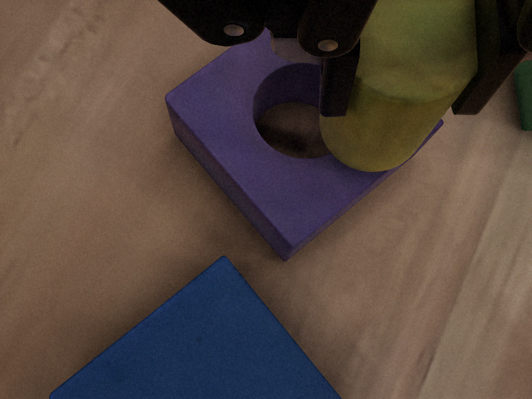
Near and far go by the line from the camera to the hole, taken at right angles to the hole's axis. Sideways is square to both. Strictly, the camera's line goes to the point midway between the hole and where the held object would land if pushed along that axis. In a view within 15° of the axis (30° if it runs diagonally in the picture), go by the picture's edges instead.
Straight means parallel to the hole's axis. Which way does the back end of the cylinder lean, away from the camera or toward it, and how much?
Toward the camera, 7 degrees.
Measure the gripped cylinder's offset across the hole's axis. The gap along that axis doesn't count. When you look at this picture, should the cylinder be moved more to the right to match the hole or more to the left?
left
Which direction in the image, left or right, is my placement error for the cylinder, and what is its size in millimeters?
Right, 25 mm
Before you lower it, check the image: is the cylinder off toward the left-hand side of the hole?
No
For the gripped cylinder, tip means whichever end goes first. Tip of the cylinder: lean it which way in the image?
Left
